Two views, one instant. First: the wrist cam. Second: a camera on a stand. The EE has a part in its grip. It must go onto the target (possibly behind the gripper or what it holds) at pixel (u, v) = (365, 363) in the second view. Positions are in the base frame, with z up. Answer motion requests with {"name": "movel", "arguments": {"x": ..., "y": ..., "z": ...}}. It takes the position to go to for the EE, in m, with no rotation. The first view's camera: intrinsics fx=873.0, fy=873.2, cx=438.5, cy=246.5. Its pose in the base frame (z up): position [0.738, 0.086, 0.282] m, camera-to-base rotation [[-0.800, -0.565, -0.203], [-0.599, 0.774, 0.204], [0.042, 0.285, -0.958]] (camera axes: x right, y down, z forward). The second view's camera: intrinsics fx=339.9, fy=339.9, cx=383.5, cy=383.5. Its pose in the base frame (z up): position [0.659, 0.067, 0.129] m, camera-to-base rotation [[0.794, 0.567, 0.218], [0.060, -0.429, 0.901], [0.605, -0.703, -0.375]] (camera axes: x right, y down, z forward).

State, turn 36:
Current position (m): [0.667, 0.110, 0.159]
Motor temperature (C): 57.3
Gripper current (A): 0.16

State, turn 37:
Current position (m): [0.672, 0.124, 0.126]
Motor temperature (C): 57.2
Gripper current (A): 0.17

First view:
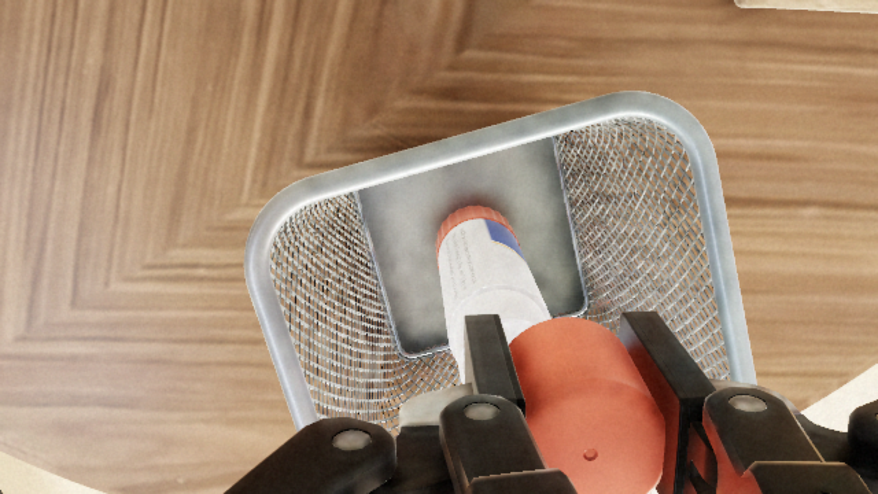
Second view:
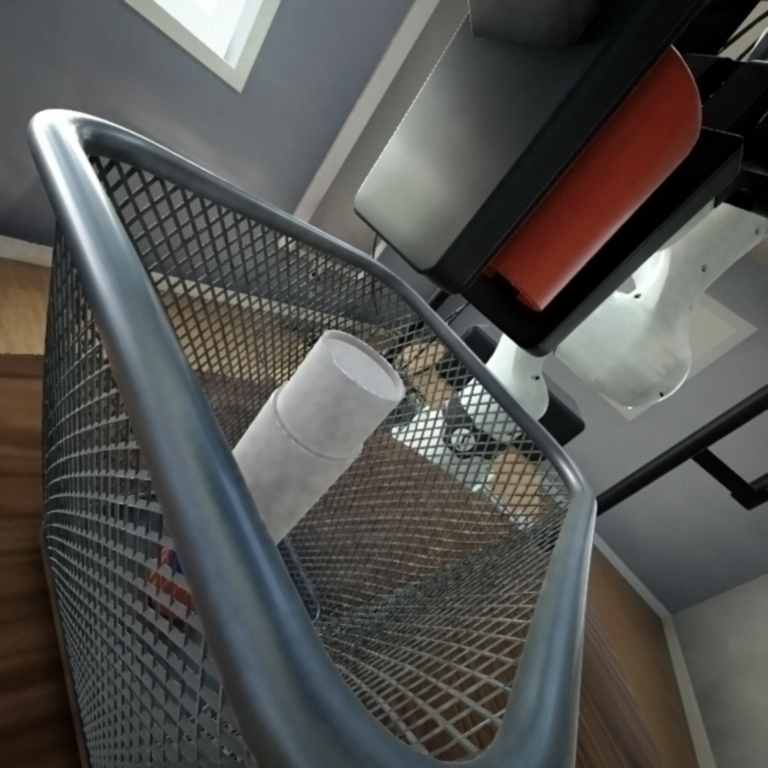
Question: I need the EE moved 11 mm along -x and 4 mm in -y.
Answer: {"name": "movel", "arguments": {"x": 0.661, "y": 0.120, "z": 0.126}}
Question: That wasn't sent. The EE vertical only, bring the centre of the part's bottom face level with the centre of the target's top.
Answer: {"name": "movel", "arguments": {"x": 0.672, "y": 0.124, "z": 0.096}}
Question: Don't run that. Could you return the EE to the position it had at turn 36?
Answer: {"name": "movel", "arguments": {"x": 0.667, "y": 0.110, "z": 0.159}}
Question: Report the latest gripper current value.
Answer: 0.17 A
